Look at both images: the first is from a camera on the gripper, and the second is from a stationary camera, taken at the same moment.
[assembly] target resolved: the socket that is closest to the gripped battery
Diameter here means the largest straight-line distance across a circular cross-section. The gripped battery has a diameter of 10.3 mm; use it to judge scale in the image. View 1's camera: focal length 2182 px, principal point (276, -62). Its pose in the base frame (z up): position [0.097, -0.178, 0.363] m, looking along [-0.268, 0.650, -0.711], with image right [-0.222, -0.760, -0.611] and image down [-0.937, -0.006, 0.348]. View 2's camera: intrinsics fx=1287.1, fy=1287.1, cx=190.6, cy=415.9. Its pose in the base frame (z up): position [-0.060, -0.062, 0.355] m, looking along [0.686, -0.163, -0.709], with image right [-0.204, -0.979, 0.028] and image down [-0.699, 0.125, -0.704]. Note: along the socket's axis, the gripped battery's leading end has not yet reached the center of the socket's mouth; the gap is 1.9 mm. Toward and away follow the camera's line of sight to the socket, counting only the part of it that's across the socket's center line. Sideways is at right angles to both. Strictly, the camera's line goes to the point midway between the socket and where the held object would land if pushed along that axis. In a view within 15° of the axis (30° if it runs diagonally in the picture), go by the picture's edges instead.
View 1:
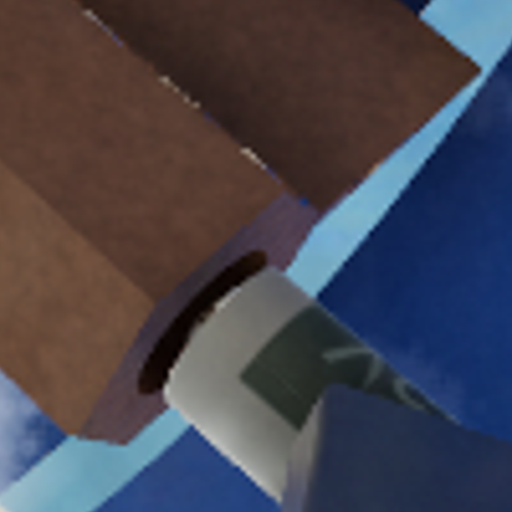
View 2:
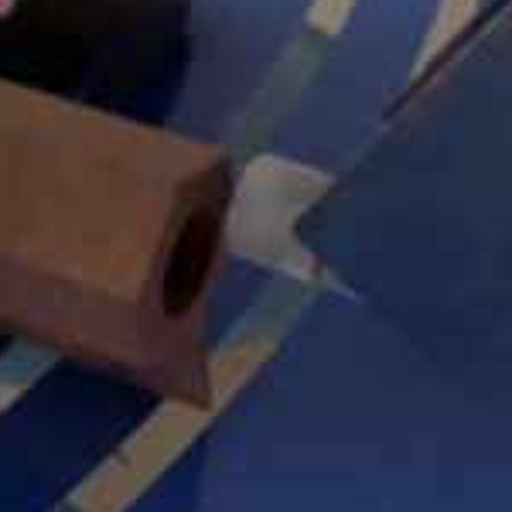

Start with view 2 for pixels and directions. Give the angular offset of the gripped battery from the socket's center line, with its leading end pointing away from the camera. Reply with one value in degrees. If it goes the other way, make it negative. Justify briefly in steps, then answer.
If it were straight, the gripped battery would be seen about 71° from end-on
It's seen about 72° from end-on
Its back end leans 72 - 71 = 1° away from the camera, so its leading end points towards the camera
Final answer: -1
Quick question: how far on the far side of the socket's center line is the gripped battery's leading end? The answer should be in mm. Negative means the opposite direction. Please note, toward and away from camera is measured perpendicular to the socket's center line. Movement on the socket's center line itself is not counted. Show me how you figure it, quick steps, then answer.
View 2: leading end at (236, 199), socket at (190, 262)
View 1: leading end at (205, 319), socket at (203, 322)
Let g be the gap along the axis, d the offset away from view 2's camera, and s the offset downward in view 2
s ≈ -7.3 mm
In view 2 it looks 2.2 mm out along the axis: 0.94 g + 0.35 d + 0.01 s = 2.2
In view 1 it looks -0.2 mm across the axis (down is positive): -0.98 d - 0.18 s = -0.2
Solving: g = 1.8 mm, d = 1.5 mm
Final answer: 1.5
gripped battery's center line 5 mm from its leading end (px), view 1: (267, 373)
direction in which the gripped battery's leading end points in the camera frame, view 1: [-0.75, -0.59, 0.31]
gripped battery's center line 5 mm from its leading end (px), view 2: (282, 215)
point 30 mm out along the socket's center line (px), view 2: (480, 363)
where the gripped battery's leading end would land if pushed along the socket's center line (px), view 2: (219, 194)
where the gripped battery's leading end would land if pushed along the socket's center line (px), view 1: (183, 299)
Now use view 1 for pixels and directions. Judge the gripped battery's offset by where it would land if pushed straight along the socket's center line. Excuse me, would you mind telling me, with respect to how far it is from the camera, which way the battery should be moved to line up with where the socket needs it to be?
Farther from the camera
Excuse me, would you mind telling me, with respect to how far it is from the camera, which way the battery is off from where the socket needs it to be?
Too near the camera
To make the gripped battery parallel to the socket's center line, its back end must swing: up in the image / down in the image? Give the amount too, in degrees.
1° down
